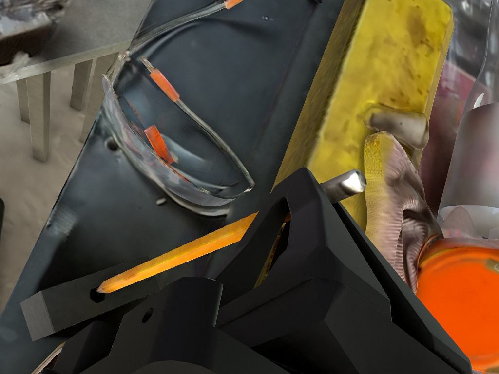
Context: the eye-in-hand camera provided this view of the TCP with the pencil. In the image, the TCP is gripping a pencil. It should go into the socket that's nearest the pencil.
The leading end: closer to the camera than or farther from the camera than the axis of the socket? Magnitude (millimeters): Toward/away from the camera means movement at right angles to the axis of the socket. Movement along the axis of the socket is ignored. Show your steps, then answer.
Leading end at [97, 291], socket at [97, 294]
Gap along the axis ≈ 1.8 mm
Pushed straight in, it lands at [95, 291]
Its miss has a component of 0.6 px closer to the camera
Scale that way ≈ 1.64 px/mm
Offset = 0.6 / 1.64 = 0.4 mm
Answer: closer, 0.4 mm
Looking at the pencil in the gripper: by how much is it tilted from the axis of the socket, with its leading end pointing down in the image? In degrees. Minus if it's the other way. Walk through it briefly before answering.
Leading end at [97, 291]
50 mm back along its center line: [135, 274]
If it were straight, that would be at [135, 272]
The difference has a component of 2.3 px down in the image
At about 1.93 px/mm, that's 2.3 / 1.93 = 1.2 mm
Its rear end leans asin(1.2 / 50) = 1° that way, so its leading end points up in the image
Answer: -1
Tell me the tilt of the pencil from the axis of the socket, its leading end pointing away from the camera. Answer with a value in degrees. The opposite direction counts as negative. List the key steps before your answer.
If it were straight, the pencil would be seen about 25° from end-on
It's seen about 24° from end-on
Its rear end leans 25 - 24 = 1° closer to the camera, so its leading end points farther from the camera
Answer: 1
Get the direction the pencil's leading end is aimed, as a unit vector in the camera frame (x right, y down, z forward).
[-0.62, 0.32, 0.71]
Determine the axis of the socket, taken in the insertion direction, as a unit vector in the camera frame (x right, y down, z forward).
[-0.62, 0.35, 0.70]
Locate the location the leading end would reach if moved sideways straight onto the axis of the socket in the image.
[98, 294]
